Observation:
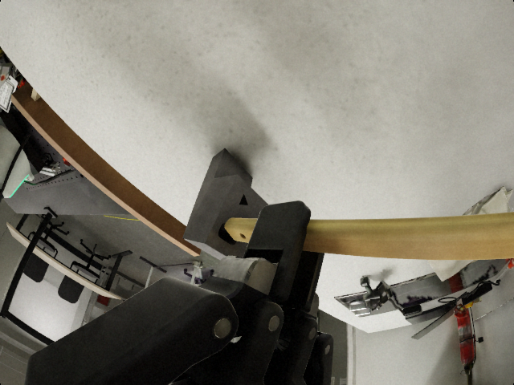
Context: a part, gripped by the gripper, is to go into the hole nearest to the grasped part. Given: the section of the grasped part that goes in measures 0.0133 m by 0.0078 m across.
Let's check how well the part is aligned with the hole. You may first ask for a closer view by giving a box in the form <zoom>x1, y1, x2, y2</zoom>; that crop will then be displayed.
<zoom>170, 190, 270, 290</zoom>
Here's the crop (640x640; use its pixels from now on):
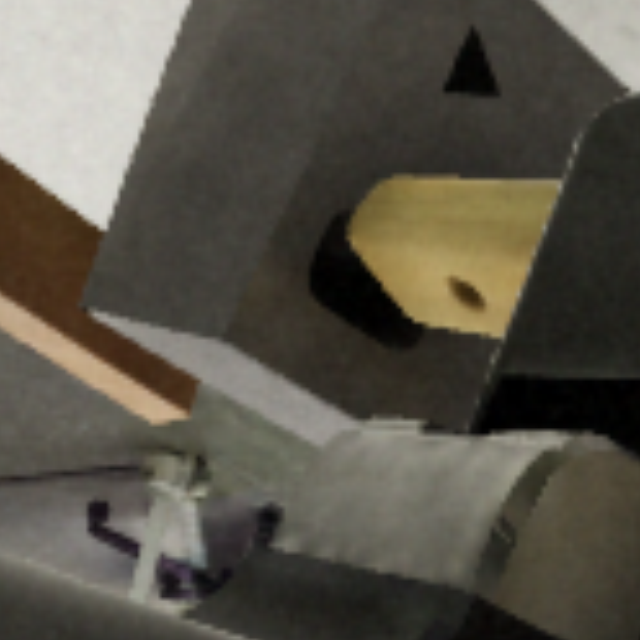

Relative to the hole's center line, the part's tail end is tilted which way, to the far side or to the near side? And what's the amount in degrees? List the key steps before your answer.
Leading end at (394, 249)
10 mm back along its center line: (469, 257)
If it were straight, that would be at (474, 257)
The difference has a component of 5.5 px to the near side
At about 8.91 px/mm, that's 5.5 / 8.91 = 0.6 mm
Its tail end leans asin(0.6 / 10) = 3° that way, so its leading end points to the far side
=> Near side, 3°

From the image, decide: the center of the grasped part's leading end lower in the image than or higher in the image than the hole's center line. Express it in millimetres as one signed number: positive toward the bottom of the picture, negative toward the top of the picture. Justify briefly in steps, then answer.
Leading end at (394, 249), hole at (376, 282)
Gap along the axis ≈ 1.9 mm
Pushed straight in, it lands at (379, 247)
Its miss has a component of 34.7 px toward the top of the picture
Scale that way ≈ 11.36 px/mm
Offset = 34.7 / 11.36 = 3.1 mm
=> -3.1

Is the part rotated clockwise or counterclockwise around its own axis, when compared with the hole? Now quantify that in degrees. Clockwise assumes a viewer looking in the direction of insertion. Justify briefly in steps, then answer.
Across its leading end, its midline runs from (368, 279) to (418, 220)
Matched to the hole, that would run from (376, 286) to (411, 212)
So it's rolled about 17° clockwise
=> Clockwise, 17°
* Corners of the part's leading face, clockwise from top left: (380, 169), (455, 268), (407, 327), (328, 228)
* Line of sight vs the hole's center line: 40°
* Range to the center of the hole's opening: 12.4 cm
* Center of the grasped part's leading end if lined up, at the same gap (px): (390, 284)
